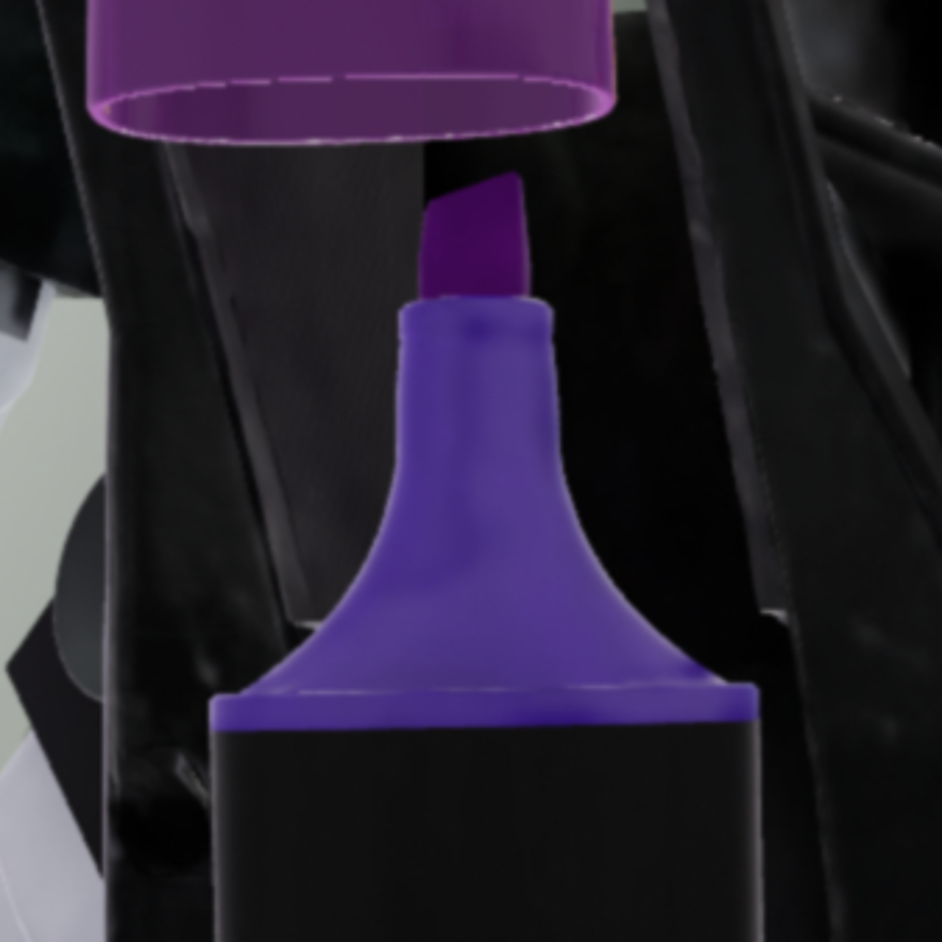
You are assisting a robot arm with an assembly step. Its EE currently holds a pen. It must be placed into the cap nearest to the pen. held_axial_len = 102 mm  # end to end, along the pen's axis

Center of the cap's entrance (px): [352, 111]
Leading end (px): [474, 174]
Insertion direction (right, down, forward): [-0.02, -1.00, 0.00]
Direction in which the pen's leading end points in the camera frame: [-0.02, -1.00, 0.00]
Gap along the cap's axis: 3.8 mm
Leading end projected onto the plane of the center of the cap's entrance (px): [473, 97]

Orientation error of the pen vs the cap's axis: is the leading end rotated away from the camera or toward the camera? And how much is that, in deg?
0°

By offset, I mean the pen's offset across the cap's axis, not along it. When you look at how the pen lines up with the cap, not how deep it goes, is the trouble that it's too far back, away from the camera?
No

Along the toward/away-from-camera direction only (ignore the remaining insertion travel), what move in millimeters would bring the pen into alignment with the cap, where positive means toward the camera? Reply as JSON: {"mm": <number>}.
{"mm": -2.9}

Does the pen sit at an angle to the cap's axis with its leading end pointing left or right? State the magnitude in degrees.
0°
